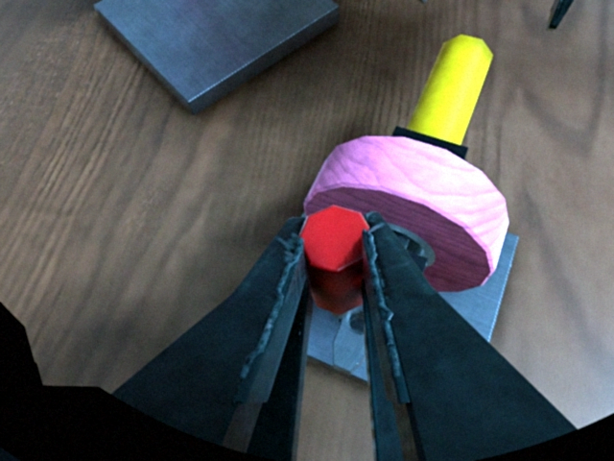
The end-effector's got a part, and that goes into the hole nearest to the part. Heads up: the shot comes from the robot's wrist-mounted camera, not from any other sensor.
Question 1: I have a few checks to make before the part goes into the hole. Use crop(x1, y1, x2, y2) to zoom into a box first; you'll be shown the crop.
crop(280, 250, 400, 370)
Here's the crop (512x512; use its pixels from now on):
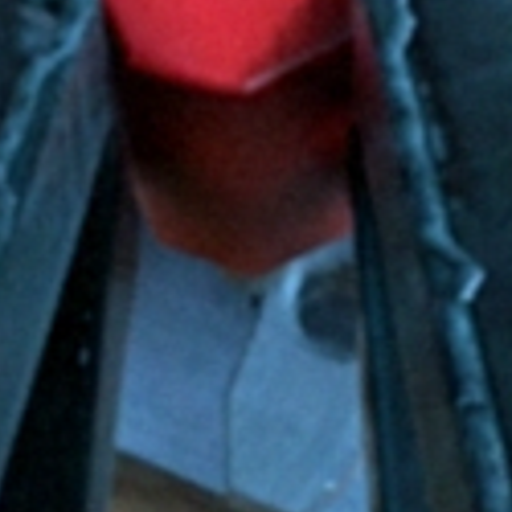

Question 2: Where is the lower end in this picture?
[257, 279]

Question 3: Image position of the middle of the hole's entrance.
[340, 302]

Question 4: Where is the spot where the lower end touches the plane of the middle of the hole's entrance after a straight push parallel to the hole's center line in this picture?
[257, 303]

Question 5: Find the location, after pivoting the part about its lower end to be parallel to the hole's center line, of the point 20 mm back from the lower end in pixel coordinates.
[257, 190]

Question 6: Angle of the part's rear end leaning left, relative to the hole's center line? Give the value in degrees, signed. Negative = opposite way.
1.1

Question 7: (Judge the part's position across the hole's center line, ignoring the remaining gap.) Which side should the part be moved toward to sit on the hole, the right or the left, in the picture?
right

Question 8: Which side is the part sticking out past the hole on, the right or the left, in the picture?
left
